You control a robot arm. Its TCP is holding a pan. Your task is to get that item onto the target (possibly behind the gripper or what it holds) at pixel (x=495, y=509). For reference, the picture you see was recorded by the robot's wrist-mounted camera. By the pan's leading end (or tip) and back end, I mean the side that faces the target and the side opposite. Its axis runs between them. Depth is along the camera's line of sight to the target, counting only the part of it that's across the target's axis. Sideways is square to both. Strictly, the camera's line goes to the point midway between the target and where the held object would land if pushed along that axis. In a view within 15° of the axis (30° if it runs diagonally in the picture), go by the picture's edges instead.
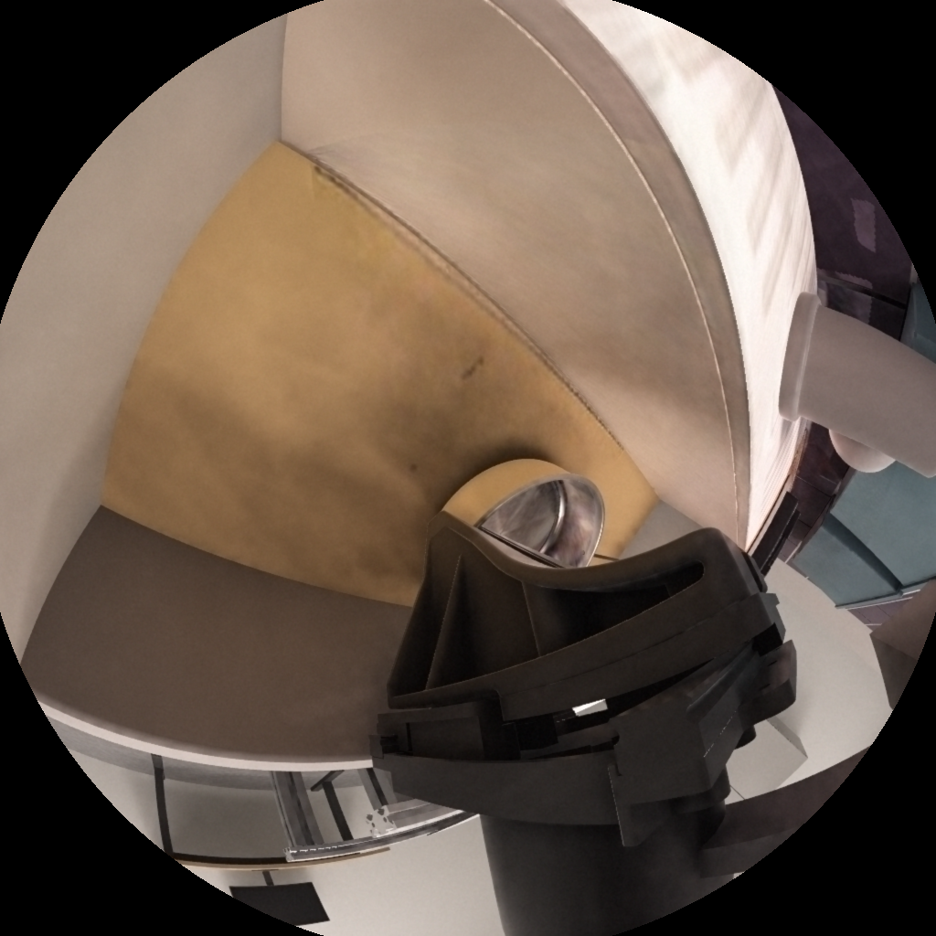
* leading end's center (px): [499, 533]
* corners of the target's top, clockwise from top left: [275, 138], [661, 497], [563, 624], [99, 507]
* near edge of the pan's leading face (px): [456, 490]
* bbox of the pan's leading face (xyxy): [426, 460, 559, 592]
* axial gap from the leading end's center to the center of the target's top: 2.4 mm
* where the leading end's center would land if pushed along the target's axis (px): [497, 530]
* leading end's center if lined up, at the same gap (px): [498, 511]
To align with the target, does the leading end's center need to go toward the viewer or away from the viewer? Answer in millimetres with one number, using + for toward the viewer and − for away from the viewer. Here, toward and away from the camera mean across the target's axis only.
13.5
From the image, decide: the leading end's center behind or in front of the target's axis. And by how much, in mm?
13.5 mm behind
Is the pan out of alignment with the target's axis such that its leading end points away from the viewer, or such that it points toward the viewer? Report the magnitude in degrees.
0.8 deg away
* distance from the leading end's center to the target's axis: 15.3 mm
